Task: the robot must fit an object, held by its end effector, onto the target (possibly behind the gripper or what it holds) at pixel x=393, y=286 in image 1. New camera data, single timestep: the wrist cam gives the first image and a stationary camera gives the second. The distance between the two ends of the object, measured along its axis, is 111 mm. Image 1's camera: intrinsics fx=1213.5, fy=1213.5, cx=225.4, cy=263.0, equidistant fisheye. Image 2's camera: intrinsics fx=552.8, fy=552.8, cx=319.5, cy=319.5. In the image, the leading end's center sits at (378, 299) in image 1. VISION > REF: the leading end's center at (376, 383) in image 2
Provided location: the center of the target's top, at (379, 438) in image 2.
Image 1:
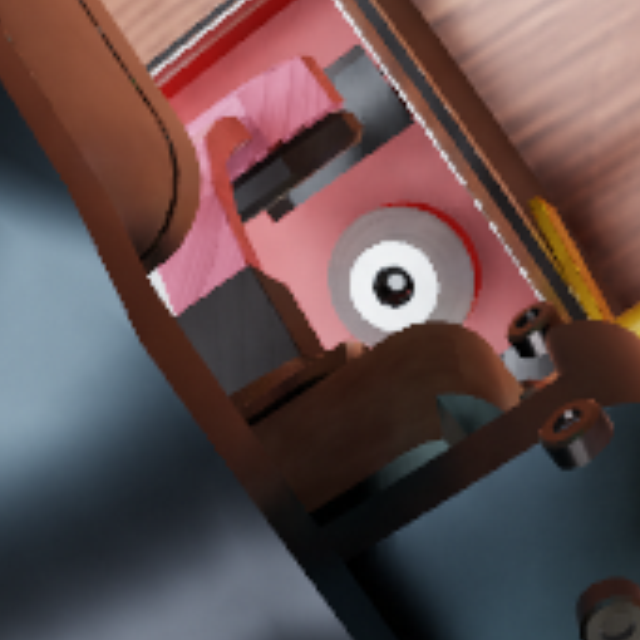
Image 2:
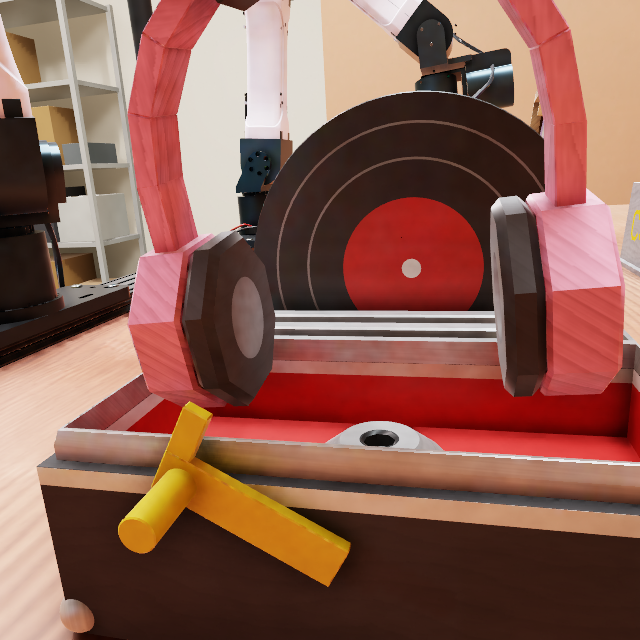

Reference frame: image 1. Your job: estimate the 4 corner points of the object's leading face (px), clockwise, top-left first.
(206, 136), (278, 82), (544, 459), (470, 506)
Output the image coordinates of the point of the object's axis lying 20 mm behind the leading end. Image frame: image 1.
(369, 317)
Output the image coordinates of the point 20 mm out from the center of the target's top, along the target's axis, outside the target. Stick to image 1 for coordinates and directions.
(372, 303)
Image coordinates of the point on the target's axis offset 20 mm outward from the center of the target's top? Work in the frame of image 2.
(377, 370)
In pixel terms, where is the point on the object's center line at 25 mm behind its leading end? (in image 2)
(364, 297)
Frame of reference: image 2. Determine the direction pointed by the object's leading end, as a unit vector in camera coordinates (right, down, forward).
[0.17, 0.92, 0.37]
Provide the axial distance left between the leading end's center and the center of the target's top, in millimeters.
16
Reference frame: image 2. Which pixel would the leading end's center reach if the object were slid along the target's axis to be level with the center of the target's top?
(378, 439)
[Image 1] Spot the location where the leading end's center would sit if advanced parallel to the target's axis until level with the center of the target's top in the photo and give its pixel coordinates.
(395, 286)
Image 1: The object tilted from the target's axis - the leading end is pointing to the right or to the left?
left
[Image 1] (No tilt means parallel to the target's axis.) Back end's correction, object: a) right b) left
b
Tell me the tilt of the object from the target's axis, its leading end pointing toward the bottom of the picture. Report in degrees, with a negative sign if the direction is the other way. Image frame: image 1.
+1
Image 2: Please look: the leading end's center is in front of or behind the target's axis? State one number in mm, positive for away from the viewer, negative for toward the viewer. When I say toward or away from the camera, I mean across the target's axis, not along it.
0
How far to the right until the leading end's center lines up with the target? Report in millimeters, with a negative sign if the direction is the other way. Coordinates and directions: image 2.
0
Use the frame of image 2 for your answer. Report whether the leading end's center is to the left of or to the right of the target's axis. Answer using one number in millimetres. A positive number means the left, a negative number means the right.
0
